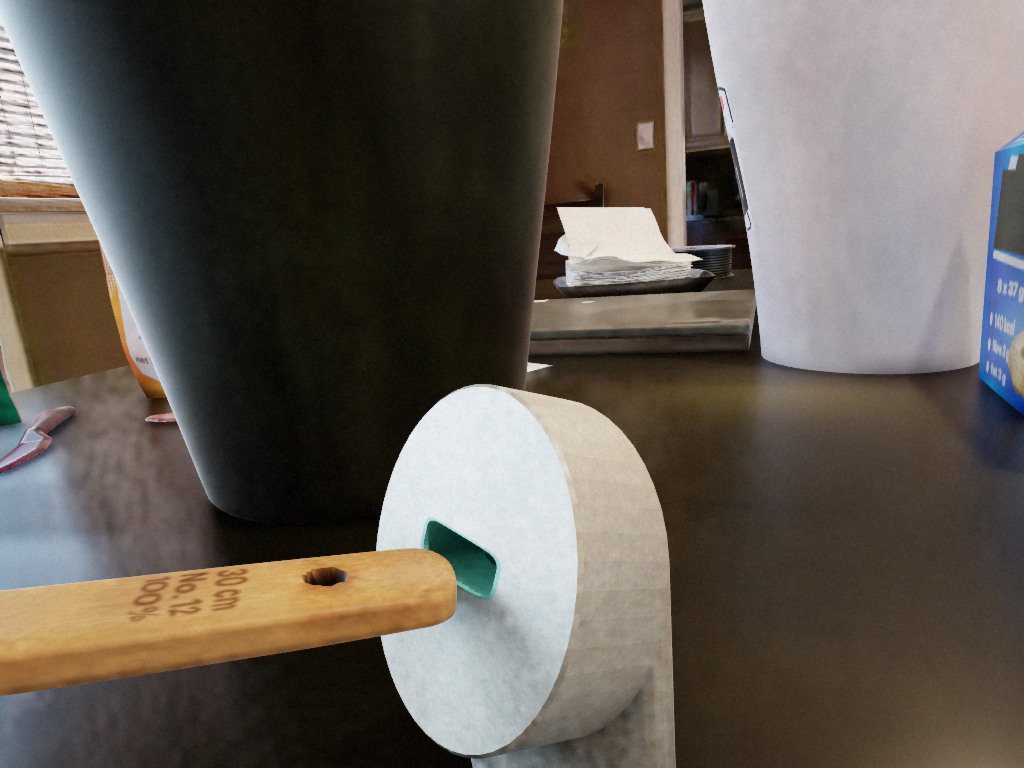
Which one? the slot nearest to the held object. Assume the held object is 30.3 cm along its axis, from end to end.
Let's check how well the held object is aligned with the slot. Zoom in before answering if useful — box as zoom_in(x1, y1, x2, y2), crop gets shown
zoom_in(20, 208, 580, 768)
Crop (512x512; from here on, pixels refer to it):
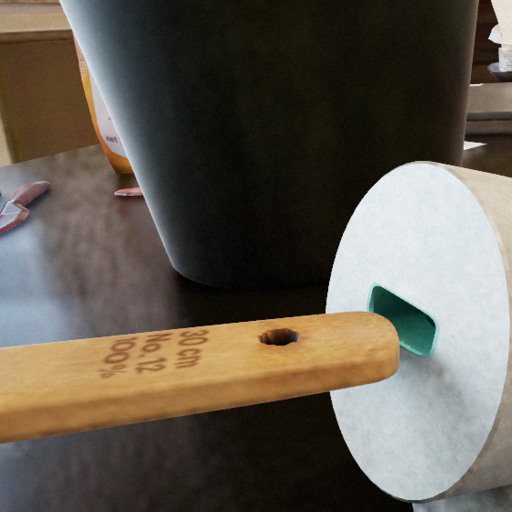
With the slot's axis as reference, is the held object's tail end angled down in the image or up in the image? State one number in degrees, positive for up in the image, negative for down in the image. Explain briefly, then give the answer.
Leading end at [392, 341]
50 mm back along its center line: [80, 379]
If it were straight, that would be at [81, 348]
The difference has a component of 36.0 px down in the image
At about 7.35 px/mm, that's 36.0 / 7.35 = 4.9 mm
Its tail end leans asin(4.9 / 50) = 6° that way, so its leading end points up in the image
Answer: -6
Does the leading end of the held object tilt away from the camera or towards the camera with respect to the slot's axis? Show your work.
If it were straight, the held object would be seen about 57° from end-on
It's seen about 75° from end-on
Its tail end leans 75 - 57 = 18° away from the camera, so its leading end points towards the camera
Answer: towards
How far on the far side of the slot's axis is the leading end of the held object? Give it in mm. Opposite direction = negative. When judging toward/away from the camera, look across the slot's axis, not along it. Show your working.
Leading end at [392, 341], slot at [398, 320]
Gap along the axis ≈ 1.9 mm
Pushed straight in, it lands at [401, 341]
Its miss has a component of 2.7 px towards the camera
Scale that way ≈ 2.98 px/mm
Offset = 2.7 / 2.98 = 0.9 mm
Answer: -0.9
